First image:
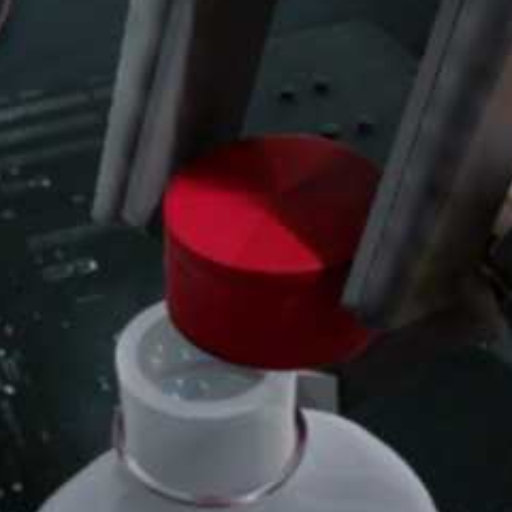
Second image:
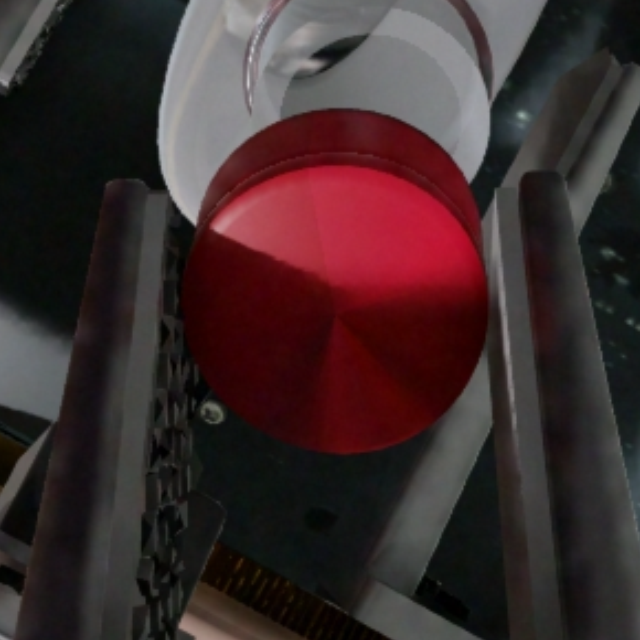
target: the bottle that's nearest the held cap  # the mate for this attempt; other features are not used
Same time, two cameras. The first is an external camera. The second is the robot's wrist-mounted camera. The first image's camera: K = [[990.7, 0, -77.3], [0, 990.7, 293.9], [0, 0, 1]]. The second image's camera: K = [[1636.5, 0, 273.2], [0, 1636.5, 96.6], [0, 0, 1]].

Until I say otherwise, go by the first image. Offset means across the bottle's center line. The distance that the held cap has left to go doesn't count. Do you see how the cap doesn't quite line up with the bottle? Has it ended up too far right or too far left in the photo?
It's ended up too far right.

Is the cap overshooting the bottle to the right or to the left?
right

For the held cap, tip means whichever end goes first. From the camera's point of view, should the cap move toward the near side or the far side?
Toward the near side.

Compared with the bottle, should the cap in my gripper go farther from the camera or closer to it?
It should go closer to the camera.

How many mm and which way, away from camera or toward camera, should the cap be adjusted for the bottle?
8.6 mm toward the camera.
